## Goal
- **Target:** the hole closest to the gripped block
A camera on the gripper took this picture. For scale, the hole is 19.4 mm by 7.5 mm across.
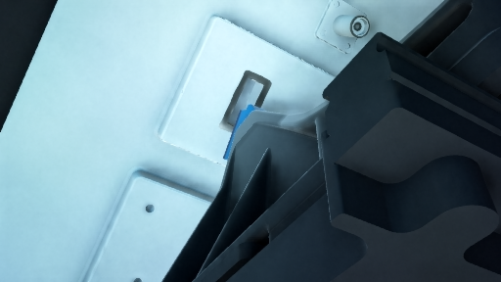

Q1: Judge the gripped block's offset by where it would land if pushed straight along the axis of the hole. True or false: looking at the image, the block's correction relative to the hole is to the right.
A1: True
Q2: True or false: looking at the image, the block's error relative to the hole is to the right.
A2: False
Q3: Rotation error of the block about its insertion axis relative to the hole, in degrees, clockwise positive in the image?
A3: -2
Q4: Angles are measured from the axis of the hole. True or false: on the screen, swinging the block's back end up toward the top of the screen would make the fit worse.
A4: True
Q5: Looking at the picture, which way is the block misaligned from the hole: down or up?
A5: Down
